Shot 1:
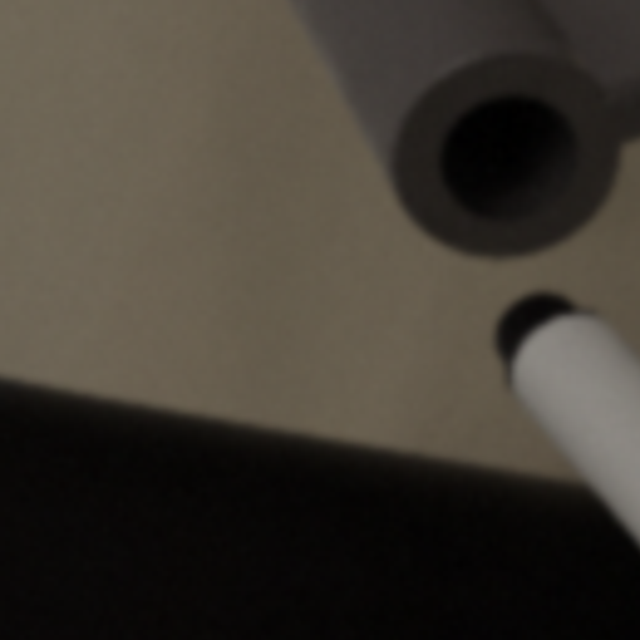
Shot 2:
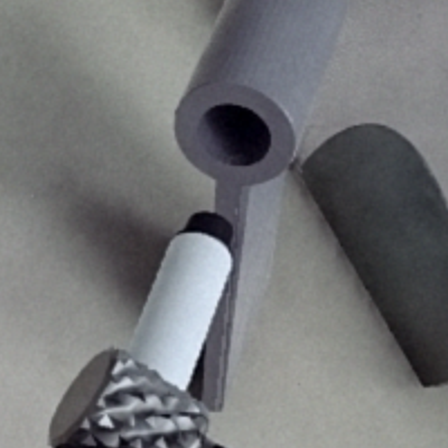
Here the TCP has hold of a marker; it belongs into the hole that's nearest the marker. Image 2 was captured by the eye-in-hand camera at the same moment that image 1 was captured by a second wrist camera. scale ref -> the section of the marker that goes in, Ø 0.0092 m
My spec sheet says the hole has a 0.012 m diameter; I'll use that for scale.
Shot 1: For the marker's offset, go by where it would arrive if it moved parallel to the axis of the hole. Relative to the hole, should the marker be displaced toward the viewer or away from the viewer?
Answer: Away from the viewer
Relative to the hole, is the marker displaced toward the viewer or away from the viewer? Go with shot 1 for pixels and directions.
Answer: Toward the viewer
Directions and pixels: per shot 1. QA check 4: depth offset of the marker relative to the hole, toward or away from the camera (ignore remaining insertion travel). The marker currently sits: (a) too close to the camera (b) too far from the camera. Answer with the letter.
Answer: a
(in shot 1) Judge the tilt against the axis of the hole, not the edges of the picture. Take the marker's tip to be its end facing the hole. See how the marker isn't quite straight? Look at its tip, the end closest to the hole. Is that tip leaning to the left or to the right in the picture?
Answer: Left
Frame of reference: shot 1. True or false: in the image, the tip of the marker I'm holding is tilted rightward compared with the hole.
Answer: False
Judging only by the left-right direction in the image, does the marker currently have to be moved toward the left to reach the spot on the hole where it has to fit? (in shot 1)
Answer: No
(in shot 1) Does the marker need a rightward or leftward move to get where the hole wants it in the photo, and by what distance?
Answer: Rightward, 5.5 mm
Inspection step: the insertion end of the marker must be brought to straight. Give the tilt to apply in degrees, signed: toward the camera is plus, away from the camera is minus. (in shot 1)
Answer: -3°
